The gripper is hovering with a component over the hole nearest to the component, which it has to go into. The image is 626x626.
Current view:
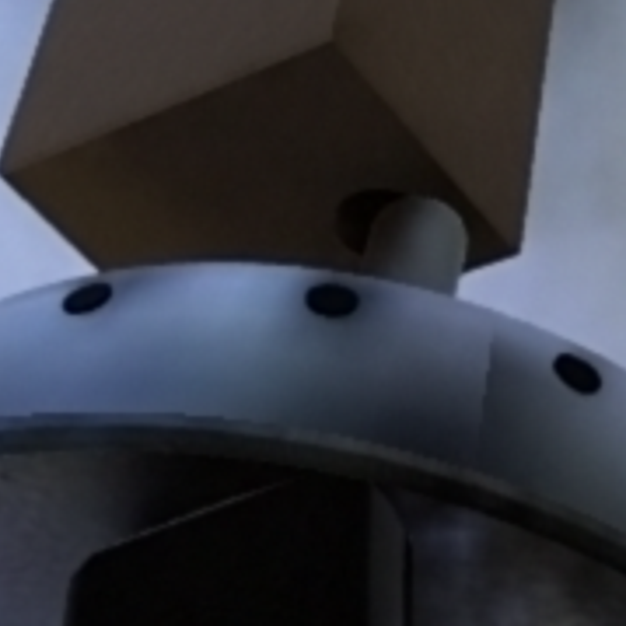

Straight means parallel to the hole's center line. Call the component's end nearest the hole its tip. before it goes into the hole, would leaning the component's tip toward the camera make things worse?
no
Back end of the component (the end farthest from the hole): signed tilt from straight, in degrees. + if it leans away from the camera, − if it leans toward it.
-5.7°
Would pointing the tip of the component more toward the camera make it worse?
No
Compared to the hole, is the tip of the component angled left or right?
Right.
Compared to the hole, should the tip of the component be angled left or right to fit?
Left.
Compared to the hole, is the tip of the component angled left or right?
Right.
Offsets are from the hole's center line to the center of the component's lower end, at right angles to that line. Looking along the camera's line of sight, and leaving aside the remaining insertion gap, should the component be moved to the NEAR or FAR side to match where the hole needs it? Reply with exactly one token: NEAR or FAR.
FAR
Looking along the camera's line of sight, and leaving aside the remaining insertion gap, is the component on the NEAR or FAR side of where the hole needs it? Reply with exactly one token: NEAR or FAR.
NEAR
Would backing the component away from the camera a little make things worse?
No
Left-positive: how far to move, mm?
2.8 mm
